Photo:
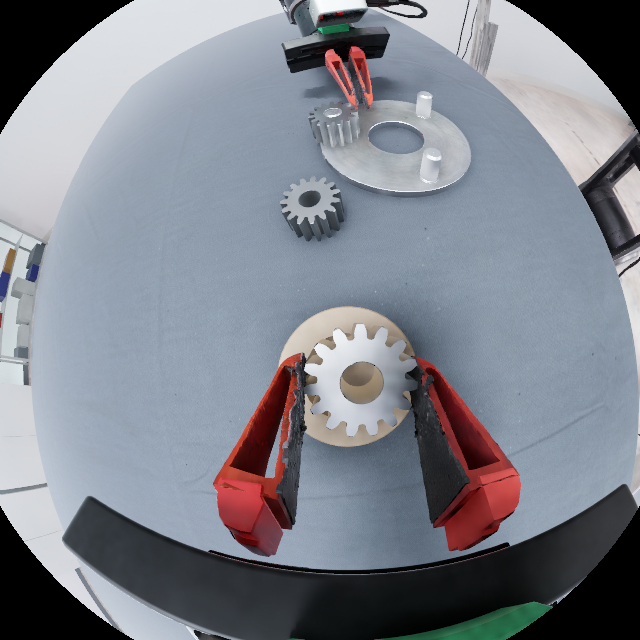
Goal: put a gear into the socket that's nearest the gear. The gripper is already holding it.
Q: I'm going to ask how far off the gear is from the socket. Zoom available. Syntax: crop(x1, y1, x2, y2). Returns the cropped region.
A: crop(260, 280, 440, 460)
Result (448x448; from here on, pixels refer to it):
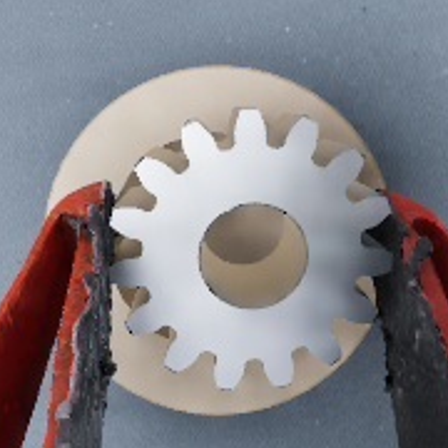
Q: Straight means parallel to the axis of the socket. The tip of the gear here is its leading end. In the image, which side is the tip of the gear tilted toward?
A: Left
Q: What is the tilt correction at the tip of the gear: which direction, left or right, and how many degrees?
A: Right, 6°
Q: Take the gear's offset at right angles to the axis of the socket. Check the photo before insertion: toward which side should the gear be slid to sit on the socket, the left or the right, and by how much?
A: The left, 6.0 mm
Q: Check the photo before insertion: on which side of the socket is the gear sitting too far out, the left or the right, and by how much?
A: The right, 6.0 mm
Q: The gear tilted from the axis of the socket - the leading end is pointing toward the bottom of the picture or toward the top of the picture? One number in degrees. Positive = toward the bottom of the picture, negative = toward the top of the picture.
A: -10
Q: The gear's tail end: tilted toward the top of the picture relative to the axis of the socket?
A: no
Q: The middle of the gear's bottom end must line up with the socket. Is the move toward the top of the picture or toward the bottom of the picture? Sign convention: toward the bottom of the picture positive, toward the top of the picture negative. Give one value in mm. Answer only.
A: 3.4
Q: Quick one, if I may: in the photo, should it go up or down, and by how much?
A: Down, 3.4 mm
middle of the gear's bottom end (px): (242, 224)
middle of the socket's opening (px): (214, 241)
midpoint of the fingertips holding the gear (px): (246, 222)
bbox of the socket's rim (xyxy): [107, 133, 325, 349]
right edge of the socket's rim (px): (325, 239)
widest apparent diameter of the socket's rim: 218 px
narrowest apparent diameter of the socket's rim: 216 px
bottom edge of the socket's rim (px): (214, 350)
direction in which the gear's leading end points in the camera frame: [0.09, 0.01, 1.00]
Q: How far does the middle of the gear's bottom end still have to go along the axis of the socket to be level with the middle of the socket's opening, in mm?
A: Unclear when looking along the axis: about 3 to 17 mm. A side view would settle it.
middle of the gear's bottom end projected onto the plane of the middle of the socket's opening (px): (245, 223)
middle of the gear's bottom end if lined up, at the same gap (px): (209, 243)
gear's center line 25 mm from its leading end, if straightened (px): (235, 225)
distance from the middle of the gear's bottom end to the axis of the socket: 6.9 mm
